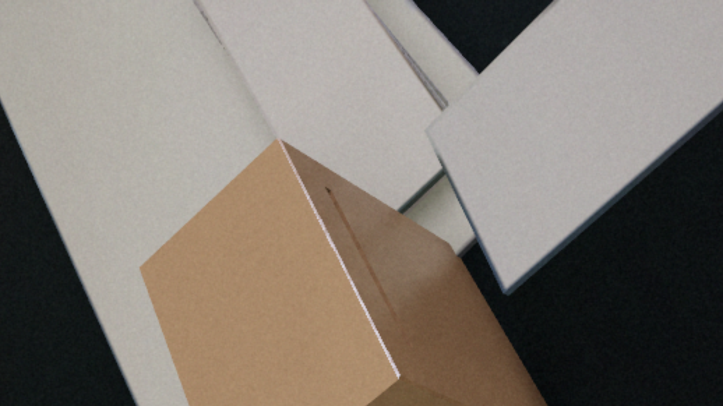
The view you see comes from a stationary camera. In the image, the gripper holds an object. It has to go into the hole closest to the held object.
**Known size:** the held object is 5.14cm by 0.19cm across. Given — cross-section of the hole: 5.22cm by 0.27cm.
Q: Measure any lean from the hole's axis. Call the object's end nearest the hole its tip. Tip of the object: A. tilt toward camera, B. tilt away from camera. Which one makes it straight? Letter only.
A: A

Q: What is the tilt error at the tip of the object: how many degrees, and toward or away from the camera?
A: 10° away from the camera

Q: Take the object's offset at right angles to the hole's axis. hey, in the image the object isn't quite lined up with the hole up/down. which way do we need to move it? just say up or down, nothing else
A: up

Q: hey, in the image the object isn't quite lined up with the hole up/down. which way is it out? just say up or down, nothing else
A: down

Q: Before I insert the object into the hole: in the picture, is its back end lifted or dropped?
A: Lifted

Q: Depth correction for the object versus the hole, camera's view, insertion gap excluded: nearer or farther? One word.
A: nearer

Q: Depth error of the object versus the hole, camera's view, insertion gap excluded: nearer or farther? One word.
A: farther

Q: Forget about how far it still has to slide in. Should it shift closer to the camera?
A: Yes
